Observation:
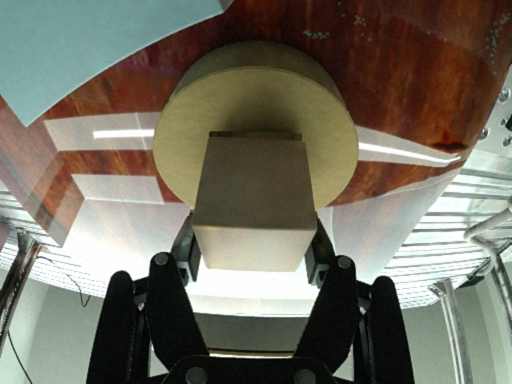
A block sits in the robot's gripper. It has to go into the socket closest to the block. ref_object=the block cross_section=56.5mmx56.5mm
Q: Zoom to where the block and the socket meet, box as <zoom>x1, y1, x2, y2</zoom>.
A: <zoom>140, 100, 340, 300</zoom>
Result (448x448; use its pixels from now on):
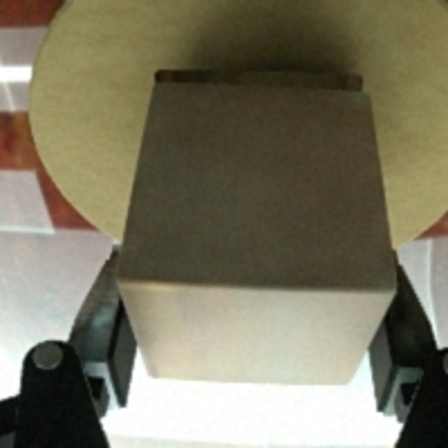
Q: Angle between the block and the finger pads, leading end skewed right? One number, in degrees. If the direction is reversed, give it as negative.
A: 0
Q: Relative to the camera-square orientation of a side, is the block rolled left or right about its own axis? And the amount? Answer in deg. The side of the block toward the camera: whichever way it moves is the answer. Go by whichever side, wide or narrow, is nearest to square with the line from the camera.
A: 1° right
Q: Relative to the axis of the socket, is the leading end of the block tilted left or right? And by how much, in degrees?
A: 1° left
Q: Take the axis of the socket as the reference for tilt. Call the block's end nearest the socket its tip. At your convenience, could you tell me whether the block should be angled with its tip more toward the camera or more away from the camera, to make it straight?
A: Away
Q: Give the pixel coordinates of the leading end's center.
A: (257, 156)
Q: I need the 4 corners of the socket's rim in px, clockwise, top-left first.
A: (153, 69), (364, 75), (340, 213), (171, 208)
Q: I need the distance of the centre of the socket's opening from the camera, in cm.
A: 18.0 cm
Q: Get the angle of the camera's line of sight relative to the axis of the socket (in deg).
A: 43
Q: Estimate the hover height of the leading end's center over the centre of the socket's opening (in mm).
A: 7.0
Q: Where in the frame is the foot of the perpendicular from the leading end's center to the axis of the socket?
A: (256, 164)
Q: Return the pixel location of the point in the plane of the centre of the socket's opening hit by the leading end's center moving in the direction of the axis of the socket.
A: (258, 140)
